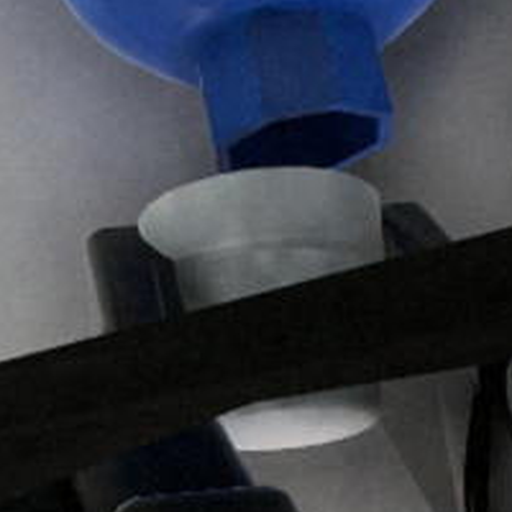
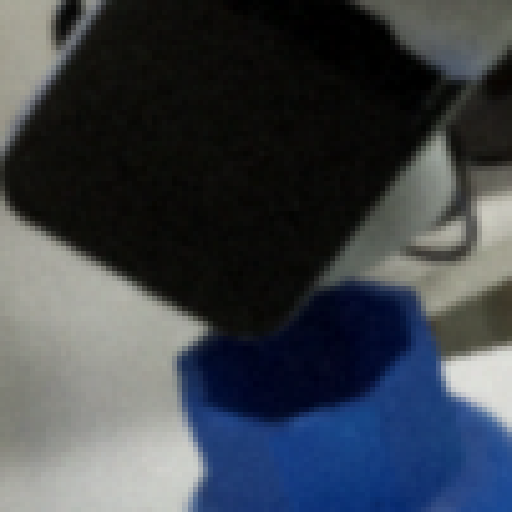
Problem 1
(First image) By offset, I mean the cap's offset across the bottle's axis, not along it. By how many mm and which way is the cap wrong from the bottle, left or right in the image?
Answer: 6.1 mm left
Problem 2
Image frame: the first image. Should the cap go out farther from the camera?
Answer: Yes
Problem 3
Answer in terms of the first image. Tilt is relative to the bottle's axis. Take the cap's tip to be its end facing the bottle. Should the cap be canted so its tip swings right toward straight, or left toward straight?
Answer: Left
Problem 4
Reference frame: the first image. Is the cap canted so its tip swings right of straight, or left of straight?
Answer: Right
